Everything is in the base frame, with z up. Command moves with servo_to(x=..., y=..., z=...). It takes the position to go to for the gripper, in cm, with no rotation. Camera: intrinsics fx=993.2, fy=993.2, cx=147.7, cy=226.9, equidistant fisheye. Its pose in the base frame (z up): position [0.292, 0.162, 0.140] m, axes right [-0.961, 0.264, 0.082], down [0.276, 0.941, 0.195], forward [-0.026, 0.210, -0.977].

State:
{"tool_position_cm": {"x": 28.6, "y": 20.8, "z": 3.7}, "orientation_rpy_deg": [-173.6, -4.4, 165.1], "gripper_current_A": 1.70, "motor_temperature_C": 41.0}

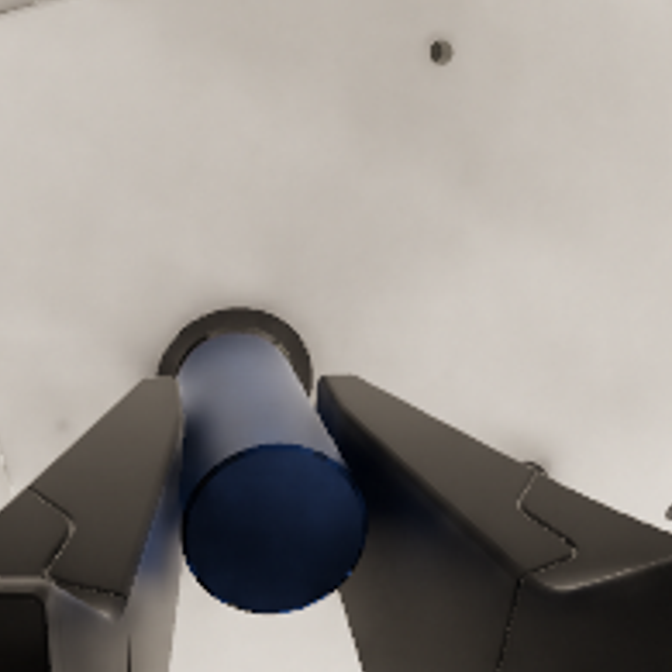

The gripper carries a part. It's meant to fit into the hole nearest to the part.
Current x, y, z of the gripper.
{"x": 28.6, "y": 20.8, "z": 3.7}
